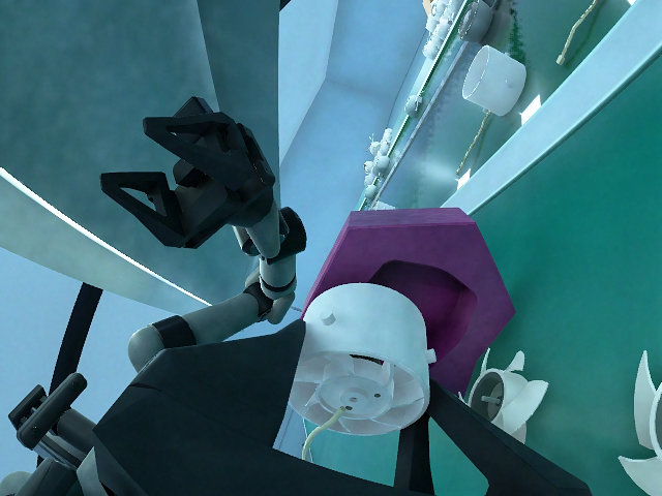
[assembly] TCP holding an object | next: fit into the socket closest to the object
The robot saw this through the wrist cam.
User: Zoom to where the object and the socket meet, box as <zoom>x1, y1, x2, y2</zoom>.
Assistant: <zoom>210, 176, 530, 496</zoom>
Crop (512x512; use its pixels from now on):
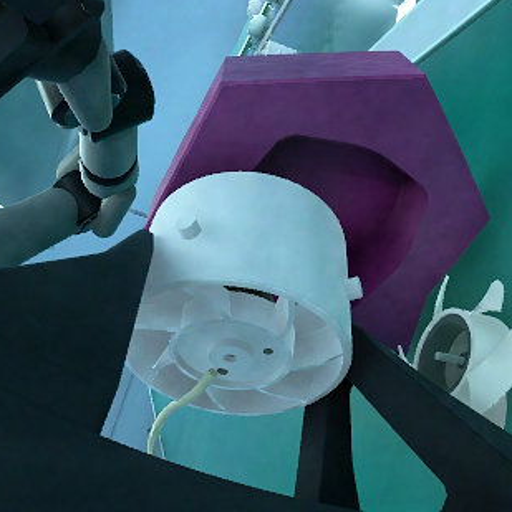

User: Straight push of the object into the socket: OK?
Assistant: Not yet. Tilt the object's tail end 5.5° right and 6.8° closer to the camera, pivoting on its leading end. Shift the object 0.020 m right. Then slide it straight in.

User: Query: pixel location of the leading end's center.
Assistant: [246, 252]

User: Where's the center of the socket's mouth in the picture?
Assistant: [322, 232]

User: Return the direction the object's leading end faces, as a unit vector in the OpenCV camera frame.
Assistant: [0.18, -0.47, 0.87]

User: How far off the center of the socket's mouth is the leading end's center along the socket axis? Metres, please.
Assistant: 0.006 m

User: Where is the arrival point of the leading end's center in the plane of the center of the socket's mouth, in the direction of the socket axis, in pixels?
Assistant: [246, 238]
